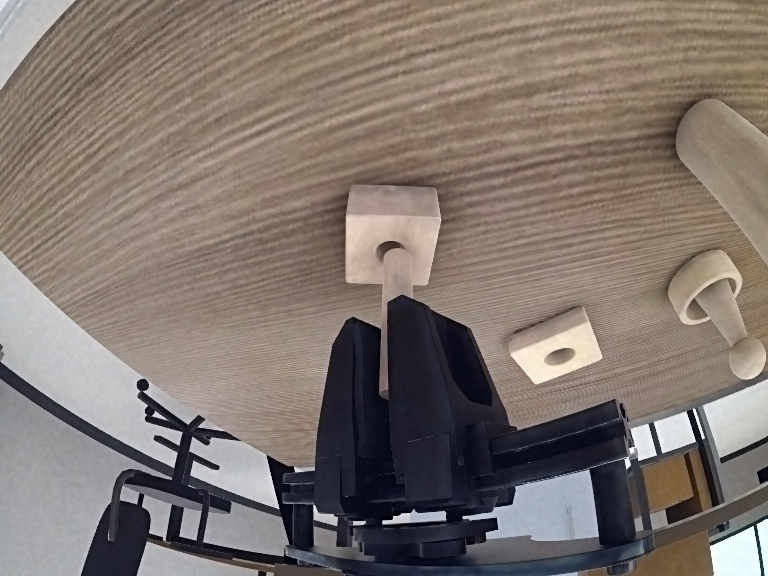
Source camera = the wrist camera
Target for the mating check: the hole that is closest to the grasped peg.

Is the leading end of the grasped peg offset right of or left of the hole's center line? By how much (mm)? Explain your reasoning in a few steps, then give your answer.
Leading end at (397, 256), hole at (391, 253)
Gap along the axis ≈ 1.6 mm
Pushed straight in, it lands at (397, 253)
Its miss has a component of 6.7 px right
Scale that way ≈ 3.12 px/mm
Offset = 6.7 / 3.12 = 2.1 mm
=> Right, 2.1 mm

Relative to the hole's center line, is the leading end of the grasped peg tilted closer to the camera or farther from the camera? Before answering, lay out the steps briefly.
If it were straight, the grasped peg would be seen about 44° from end-on
It's seen about 48° from end-on
Its tail end leans 48 - 44 = 4° farther from the camera, so its leading end points closer to the camera
=> Closer

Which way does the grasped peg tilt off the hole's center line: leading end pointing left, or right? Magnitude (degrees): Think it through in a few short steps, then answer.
Leading end at (397, 256)
10 mm back along its center line: (397, 281)
If it were straight, that would be at (398, 279)
The difference has a component of 0.5 px left
At about 3.33 px/mm, that's 0.5 / 3.33 = 0.2 mm
Its tail end leans asin(0.2 / 10) = 1° that way, so its leading end points right
=> Right, 1°

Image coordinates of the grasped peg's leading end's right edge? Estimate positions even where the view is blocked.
(411, 256)

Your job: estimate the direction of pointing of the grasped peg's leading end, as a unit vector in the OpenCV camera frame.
[0.03, -0.79, 0.61]

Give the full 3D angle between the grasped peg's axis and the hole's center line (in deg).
4°
